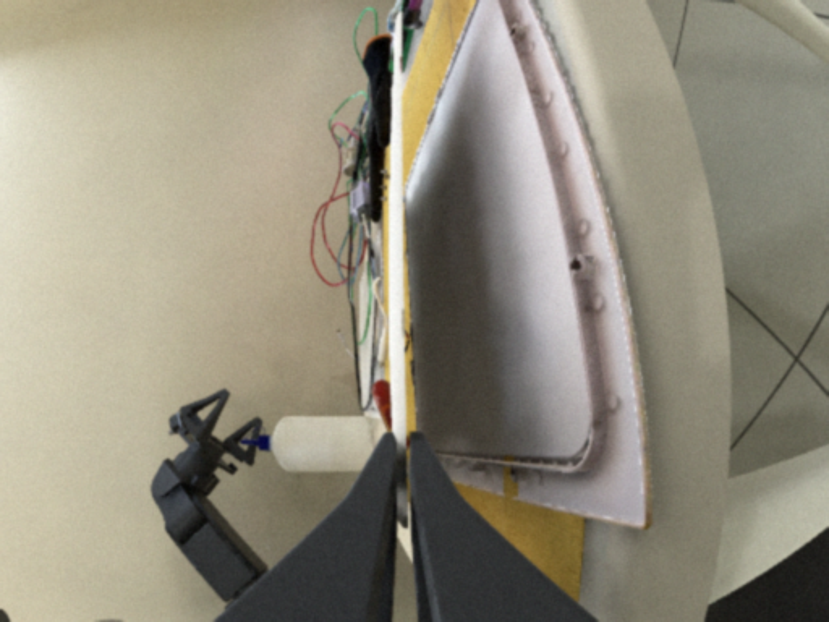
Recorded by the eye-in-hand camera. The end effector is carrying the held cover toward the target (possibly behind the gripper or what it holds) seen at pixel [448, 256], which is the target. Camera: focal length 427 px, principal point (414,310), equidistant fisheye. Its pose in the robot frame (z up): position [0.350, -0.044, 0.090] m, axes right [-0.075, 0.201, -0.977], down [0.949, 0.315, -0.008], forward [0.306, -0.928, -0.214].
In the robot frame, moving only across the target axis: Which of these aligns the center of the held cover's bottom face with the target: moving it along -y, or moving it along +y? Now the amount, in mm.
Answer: Unclear from this view: somewhere between 3 mm -y and 8 mm +y. A closer look or another angle would help.

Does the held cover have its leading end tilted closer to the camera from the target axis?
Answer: yes

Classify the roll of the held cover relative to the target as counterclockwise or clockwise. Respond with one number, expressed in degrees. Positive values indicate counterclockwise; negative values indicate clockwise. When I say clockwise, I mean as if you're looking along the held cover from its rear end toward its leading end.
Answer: 1.2

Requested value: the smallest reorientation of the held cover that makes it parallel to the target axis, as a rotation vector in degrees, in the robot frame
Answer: [-10, -4, 0]

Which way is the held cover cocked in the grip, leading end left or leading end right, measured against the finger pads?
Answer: right

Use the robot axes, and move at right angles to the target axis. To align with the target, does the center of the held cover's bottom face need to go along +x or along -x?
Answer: -x

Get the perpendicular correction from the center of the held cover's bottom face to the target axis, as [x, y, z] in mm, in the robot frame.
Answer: [-19.5, 3.5, 0.0]

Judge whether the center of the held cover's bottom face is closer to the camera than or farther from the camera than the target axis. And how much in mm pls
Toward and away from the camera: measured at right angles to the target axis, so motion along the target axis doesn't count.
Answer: Unclear from this view: probably between 0 mm and 12 mm farther. A closer look or another angle would help.

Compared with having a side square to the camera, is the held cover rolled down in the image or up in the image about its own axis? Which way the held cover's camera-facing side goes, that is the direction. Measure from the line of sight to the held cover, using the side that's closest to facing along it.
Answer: up

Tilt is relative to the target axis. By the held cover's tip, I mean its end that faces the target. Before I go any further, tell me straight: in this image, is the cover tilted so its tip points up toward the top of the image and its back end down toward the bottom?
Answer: Yes

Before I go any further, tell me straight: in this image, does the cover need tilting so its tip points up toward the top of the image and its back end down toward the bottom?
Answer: No
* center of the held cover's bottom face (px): (402,291)
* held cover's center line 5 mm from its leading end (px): (392,291)
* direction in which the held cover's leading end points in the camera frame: [1.00, -0.01, 0.03]
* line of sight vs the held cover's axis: 89.6 deg
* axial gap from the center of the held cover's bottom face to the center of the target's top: 21 mm
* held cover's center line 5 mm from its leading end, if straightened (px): (392,291)
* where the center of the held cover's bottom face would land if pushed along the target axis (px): (443,292)
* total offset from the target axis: 20 mm
